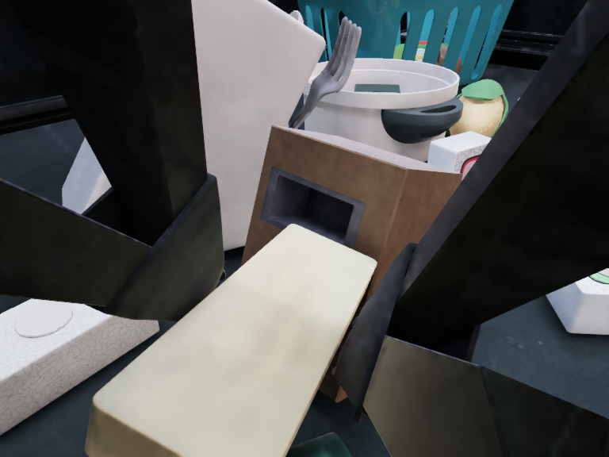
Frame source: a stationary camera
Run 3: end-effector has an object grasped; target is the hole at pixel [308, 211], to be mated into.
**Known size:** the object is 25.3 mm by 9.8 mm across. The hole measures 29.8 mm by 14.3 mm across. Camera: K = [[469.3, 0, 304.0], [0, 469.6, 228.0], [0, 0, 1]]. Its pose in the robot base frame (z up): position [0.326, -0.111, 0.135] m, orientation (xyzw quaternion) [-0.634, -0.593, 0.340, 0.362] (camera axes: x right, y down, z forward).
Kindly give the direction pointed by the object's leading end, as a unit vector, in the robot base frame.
[-0.90, 0.39, -0.18]

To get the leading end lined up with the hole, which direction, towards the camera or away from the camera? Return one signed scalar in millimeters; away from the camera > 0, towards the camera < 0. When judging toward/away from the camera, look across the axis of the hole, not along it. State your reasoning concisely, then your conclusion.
Leading end at (328, 256), hole at (308, 211)
Gap along the axis ≈ 7.8 mm
Pushed straight in, it lands at (345, 253)
Its miss has a component of 32.9 px towards the camera
Scale that way ≈ 2.74 px/mm
Offset = 32.9 / 2.74 = 12.0 mm
Final answer: 12.0

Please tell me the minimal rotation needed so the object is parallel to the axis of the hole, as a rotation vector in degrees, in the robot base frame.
[-1, -12, -22]

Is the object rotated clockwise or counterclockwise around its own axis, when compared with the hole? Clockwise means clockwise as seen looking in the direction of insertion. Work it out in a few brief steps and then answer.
Across its leading end, its midline runs from (287, 237) to (371, 276)
Matched to the hole, that would run from (285, 243) to (373, 270)
So it's rolled about 8° clockwise
Final answer: Clockwise

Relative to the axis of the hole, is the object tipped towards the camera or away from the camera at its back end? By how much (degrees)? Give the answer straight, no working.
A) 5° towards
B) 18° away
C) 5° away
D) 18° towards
D

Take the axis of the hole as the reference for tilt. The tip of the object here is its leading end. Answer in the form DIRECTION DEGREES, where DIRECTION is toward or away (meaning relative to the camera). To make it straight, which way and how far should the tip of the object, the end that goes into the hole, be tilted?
toward 18

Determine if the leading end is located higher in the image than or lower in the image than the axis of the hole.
Lower

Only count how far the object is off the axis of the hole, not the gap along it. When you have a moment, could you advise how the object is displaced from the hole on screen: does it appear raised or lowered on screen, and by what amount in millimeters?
Lowered, 13.1 mm

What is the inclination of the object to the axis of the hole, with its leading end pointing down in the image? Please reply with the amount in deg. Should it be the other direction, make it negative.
-17

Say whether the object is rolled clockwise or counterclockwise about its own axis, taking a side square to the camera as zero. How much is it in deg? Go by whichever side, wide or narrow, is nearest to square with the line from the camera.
14° counterclockwise

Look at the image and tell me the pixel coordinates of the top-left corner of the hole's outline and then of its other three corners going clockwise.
(278, 174), (354, 205), (340, 252), (268, 217)

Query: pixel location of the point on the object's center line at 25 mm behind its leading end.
(297, 297)

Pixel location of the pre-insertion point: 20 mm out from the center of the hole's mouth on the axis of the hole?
(260, 213)

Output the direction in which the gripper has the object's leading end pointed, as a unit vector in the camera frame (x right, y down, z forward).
[0.33, -0.32, 0.89]

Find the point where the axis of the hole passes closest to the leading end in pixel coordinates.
(290, 212)

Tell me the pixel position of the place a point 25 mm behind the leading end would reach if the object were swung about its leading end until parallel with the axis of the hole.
(263, 267)

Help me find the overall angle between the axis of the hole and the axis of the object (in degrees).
25
